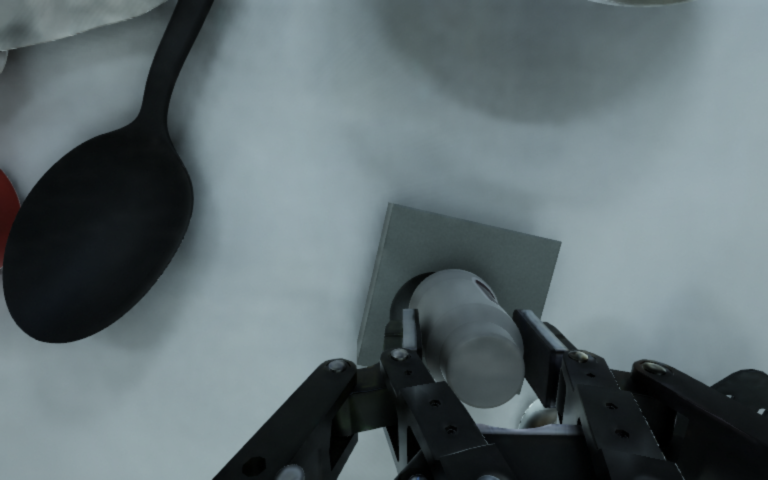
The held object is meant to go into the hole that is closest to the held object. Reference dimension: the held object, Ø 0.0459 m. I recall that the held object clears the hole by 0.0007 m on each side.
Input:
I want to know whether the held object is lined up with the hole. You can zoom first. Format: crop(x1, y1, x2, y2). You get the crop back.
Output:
crop(370, 210, 570, 410)
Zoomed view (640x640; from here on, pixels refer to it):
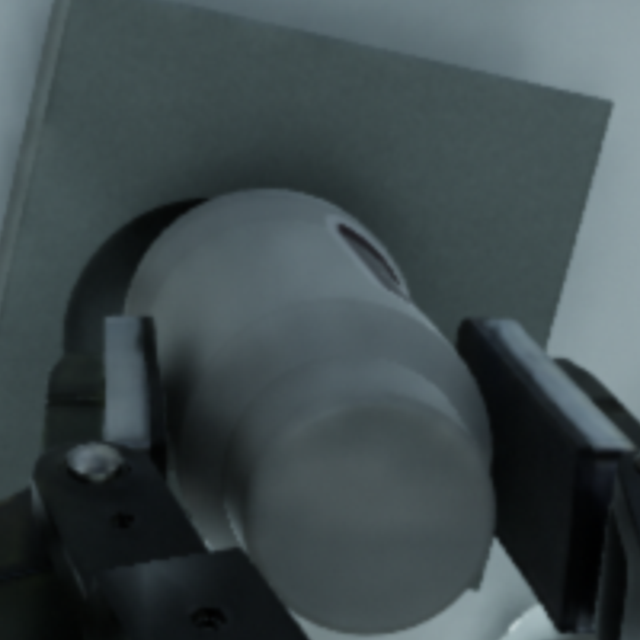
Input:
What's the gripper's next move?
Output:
Tilt the held object's back end 6° to the right, pivoting on its leading end. Move the held object 8.6 mm to the left and 3.4 mm toward the bottom of the picture. Then slide it straight in.
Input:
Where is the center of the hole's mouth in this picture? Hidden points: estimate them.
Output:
(203, 337)
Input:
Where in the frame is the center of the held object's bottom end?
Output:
(262, 326)
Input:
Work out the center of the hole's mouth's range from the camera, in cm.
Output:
20.5 cm
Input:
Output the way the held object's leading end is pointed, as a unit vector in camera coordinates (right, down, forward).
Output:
[0.03, -0.09, 1.00]
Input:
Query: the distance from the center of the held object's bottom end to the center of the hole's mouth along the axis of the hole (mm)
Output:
5.3 mm
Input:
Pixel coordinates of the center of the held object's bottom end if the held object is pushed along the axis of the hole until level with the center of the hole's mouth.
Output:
(254, 316)
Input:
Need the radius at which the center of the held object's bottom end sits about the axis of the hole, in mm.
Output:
9.2 mm
